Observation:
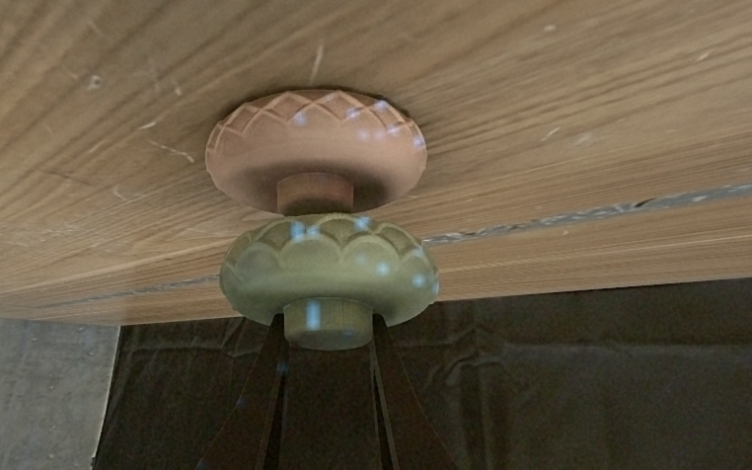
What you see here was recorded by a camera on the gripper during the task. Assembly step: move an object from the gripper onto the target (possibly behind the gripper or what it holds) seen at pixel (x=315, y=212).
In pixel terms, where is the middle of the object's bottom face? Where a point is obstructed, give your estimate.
[327, 257]
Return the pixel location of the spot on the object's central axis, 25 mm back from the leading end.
[328, 336]
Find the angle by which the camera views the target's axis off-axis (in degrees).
70 deg
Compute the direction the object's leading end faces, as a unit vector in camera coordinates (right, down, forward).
[0.03, -0.84, 0.55]
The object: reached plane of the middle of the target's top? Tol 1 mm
No
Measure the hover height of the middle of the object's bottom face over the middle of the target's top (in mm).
16.1 mm
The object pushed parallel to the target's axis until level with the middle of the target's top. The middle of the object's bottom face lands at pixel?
[326, 211]
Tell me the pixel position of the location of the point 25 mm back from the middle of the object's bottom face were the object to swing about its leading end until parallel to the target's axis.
[328, 338]
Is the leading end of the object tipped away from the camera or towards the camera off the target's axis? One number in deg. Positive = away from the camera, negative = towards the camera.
11
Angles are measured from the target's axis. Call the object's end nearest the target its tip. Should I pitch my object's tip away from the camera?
No.
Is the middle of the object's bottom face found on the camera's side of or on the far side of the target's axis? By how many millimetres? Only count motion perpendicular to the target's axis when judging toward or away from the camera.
Camera's side, 0.6 mm
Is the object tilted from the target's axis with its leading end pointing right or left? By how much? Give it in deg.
0 deg
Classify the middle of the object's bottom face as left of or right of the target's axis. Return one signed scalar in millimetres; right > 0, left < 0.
3.9
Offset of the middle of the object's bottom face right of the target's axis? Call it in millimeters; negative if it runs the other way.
3.9
